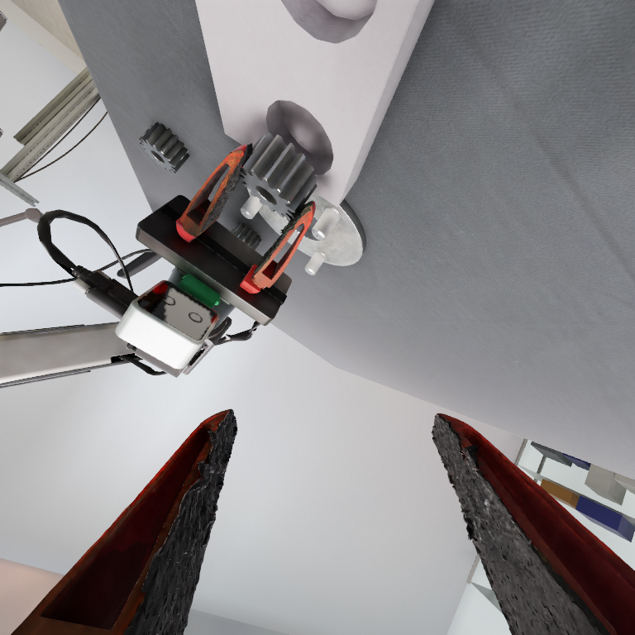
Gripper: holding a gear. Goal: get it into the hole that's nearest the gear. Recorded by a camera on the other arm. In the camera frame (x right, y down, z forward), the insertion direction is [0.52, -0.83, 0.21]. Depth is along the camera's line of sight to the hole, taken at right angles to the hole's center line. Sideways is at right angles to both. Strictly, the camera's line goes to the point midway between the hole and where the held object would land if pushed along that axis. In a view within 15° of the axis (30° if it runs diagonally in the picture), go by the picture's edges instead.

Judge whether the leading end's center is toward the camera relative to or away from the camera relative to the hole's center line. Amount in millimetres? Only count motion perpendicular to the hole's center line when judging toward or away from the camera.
away, 10.0 mm
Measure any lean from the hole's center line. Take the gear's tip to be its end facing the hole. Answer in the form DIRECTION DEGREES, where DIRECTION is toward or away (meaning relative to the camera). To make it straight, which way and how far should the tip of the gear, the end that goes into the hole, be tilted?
away 8
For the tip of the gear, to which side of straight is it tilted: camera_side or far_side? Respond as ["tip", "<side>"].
["tip", "camera_side"]
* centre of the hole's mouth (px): (299,141)
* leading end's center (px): (289,163)
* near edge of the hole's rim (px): (316,118)
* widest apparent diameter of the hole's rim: 87 px
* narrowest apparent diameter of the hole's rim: 49 px
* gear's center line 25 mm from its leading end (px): (266,195)
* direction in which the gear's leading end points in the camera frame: [0.56, -0.82, 0.08]
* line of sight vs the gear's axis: 66°
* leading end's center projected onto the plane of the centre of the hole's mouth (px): (297,153)
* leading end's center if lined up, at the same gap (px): (291,151)
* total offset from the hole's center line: 10.5 mm
